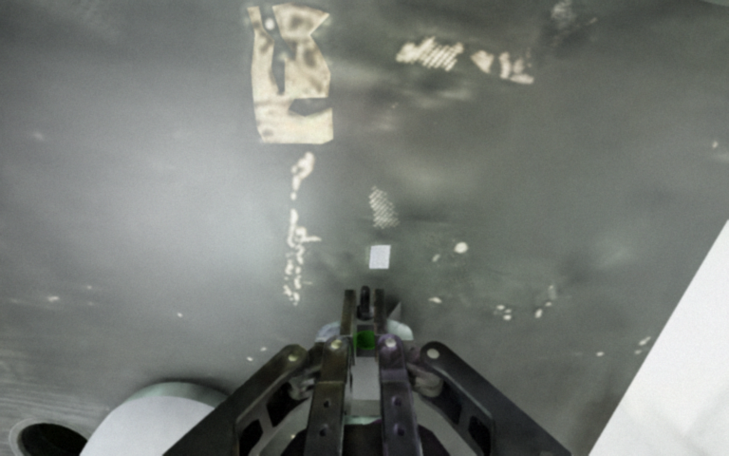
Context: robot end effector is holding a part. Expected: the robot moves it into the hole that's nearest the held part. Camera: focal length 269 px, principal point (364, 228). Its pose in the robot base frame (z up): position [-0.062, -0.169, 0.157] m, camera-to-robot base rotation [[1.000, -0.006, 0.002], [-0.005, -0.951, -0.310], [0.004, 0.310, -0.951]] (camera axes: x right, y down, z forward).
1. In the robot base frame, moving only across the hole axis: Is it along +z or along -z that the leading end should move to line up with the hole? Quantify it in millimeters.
+z, 2.2 mm
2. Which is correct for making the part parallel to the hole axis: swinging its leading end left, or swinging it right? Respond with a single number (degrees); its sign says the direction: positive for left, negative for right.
-1
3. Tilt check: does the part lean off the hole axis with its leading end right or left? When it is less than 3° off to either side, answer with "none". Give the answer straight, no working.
none
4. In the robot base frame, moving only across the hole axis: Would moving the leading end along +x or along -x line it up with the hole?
+x
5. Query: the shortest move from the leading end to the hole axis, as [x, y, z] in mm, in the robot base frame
[1.6, 0.0, 2.2]
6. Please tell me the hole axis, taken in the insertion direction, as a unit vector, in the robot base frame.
[0.00, -1.00, 0.00]
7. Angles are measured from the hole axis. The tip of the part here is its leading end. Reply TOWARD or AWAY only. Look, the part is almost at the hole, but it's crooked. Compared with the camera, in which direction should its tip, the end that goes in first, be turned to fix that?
TOWARD
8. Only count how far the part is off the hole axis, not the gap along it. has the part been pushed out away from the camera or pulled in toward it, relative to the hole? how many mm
pushed out away from the camera, 2.2 mm
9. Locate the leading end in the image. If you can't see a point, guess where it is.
(364, 317)
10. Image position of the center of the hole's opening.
(367, 339)
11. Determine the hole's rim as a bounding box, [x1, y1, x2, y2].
[355, 331, 378, 348]
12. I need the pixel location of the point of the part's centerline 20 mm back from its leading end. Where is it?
(365, 290)
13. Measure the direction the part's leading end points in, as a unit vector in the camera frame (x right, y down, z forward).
[-0.02, 0.93, 0.37]
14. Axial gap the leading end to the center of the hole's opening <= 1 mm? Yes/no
no
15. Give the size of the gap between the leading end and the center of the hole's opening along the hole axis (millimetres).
15.4 mm
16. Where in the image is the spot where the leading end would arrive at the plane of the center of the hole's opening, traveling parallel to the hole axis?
(364, 337)
